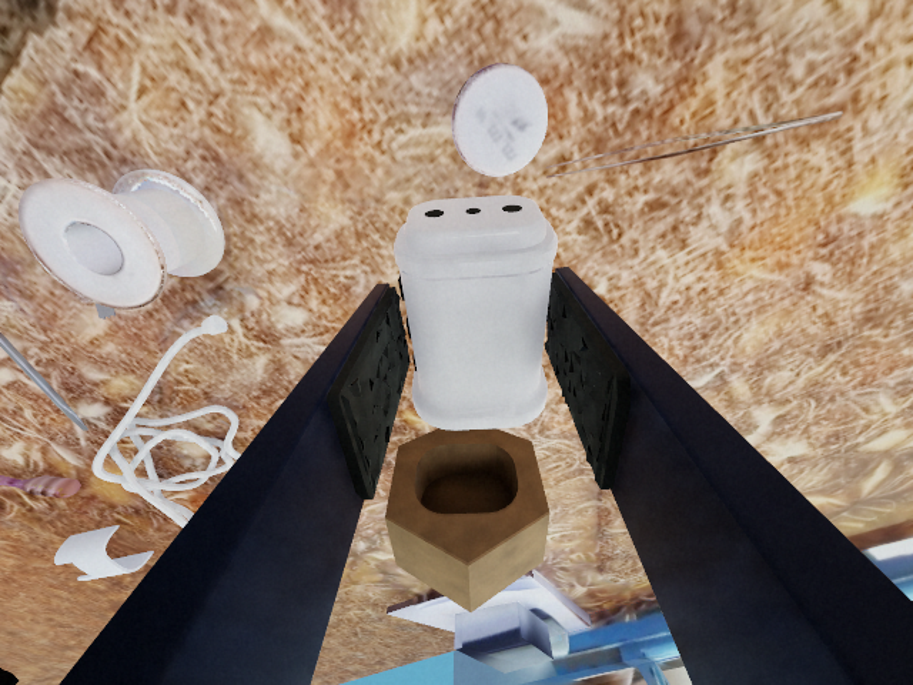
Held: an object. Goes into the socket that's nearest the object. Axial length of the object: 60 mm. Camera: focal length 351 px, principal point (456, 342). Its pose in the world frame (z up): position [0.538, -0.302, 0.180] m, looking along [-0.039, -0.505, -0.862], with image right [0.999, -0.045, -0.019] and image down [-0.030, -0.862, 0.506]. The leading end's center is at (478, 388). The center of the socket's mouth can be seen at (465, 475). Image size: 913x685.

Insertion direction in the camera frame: [0.05, 0.86, 0.51]
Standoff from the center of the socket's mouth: 61 mm
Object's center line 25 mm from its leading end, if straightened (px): (477, 322)
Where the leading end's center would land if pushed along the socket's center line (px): (480, 501)
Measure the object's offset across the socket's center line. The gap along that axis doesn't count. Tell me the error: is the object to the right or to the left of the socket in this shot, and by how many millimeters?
To the right, 6 millimeters
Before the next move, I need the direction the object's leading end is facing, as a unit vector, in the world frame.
[0.01, -0.99, -0.16]
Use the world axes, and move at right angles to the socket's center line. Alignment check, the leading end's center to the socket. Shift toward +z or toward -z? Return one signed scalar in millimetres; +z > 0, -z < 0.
-14
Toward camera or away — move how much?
14 mm away from the camera.
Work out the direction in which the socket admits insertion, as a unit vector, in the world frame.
[0.00, -1.00, 0.00]
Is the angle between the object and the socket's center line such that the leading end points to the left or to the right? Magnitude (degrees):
1 deg right
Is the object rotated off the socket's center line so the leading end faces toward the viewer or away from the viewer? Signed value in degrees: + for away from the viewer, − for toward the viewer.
9
